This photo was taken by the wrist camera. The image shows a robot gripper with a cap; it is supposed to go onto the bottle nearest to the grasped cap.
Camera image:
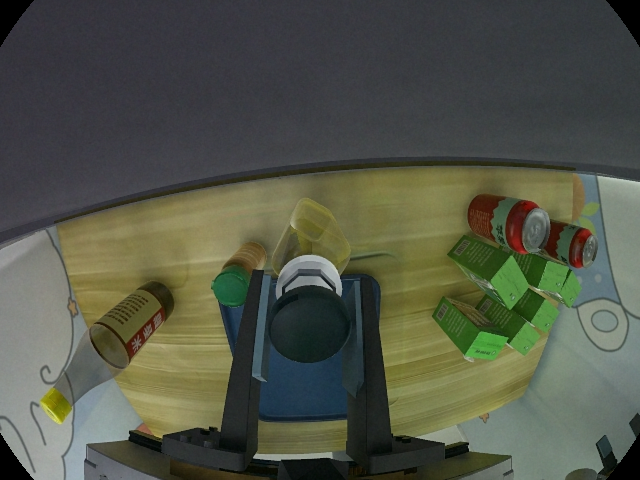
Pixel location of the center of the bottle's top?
(308, 298)
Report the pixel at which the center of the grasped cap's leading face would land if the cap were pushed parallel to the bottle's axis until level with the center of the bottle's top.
(309, 298)
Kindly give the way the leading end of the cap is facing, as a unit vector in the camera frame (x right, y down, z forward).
[-0.06, -0.17, 0.98]
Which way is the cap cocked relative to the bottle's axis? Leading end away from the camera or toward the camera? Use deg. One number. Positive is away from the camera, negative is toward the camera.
5
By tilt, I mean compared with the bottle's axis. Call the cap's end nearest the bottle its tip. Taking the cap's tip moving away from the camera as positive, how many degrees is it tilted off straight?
5°
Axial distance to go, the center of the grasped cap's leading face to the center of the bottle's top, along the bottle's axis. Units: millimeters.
20 mm
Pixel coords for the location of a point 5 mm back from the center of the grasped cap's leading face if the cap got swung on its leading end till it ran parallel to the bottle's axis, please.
(309, 328)
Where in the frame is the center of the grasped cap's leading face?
(309, 321)
